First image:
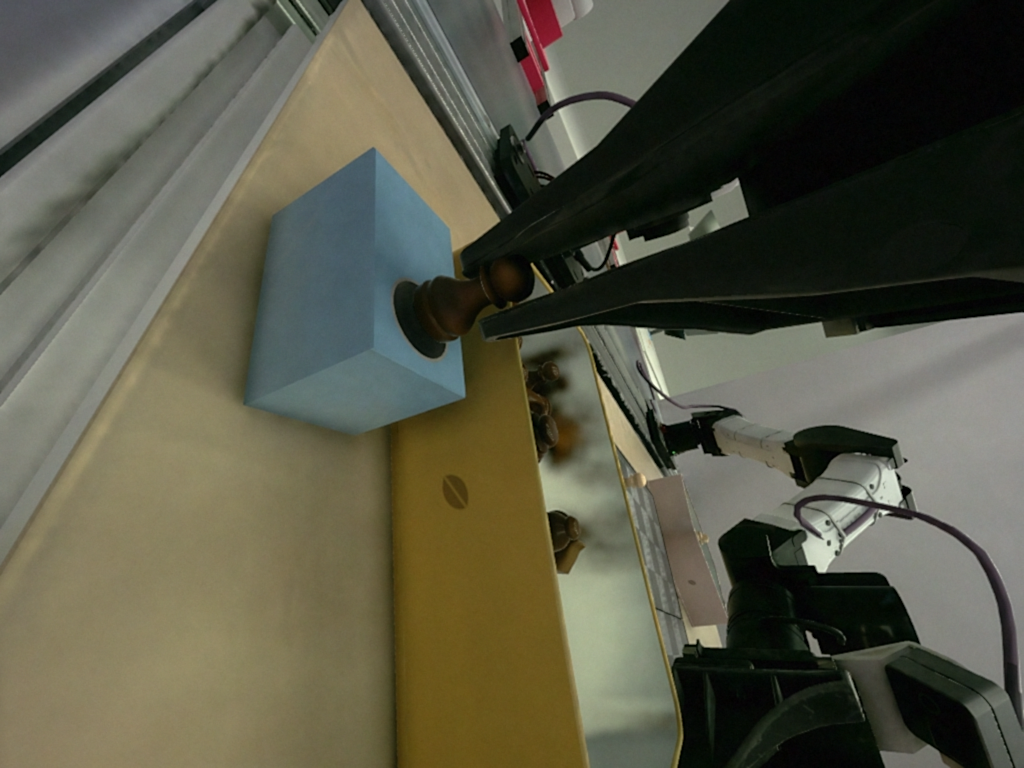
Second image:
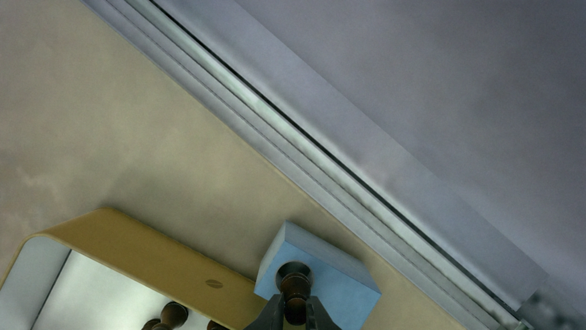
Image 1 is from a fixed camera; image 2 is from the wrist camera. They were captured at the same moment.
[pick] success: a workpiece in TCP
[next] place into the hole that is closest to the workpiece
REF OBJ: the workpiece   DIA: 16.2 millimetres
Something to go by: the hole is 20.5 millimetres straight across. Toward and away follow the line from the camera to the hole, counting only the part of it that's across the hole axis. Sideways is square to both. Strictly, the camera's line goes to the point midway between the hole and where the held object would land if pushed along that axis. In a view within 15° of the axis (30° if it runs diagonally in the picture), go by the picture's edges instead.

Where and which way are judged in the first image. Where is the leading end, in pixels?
(431, 315)
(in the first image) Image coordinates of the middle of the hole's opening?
(422, 319)
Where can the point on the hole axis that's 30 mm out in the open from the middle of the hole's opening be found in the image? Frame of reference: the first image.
(529, 271)
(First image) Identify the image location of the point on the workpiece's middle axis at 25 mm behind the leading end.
(518, 274)
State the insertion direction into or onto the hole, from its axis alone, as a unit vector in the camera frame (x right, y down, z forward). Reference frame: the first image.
[-0.88, 0.30, 0.37]
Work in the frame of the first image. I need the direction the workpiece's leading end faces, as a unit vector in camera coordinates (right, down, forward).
[-0.88, 0.31, 0.37]
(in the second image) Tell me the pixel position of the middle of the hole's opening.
(294, 279)
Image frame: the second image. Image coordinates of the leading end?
(295, 285)
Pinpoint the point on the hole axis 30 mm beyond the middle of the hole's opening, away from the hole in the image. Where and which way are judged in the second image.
(295, 313)
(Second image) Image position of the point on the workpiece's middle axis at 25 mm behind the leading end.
(297, 313)
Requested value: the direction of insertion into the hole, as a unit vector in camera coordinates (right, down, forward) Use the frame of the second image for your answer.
[-0.01, -0.09, 1.00]
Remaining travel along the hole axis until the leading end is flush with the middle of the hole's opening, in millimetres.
2 mm
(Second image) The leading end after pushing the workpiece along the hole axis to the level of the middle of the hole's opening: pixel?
(295, 283)
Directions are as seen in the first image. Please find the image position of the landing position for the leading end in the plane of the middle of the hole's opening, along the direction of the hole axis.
(426, 317)
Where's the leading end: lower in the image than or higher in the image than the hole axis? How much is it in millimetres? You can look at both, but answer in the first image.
0 mm
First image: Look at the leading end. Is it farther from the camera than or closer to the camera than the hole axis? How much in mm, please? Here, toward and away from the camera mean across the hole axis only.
farther, 2 mm
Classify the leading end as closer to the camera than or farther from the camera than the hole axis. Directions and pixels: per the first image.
farther
